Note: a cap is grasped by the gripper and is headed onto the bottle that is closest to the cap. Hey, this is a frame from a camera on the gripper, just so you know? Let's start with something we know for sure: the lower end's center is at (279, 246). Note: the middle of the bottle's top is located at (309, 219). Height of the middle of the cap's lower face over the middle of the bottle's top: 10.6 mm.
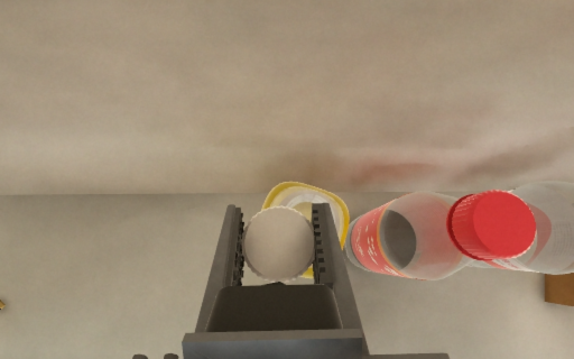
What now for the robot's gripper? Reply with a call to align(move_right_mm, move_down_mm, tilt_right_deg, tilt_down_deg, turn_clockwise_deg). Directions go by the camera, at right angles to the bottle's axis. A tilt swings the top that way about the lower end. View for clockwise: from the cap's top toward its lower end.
align(14.0, -12.9, 0, 5, 0)
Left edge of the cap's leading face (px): (244, 246)
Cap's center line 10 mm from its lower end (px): (279, 244)
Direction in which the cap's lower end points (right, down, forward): [-0.01, 0.31, 0.95]
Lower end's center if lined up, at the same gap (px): (311, 217)
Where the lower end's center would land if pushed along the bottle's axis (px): (279, 247)
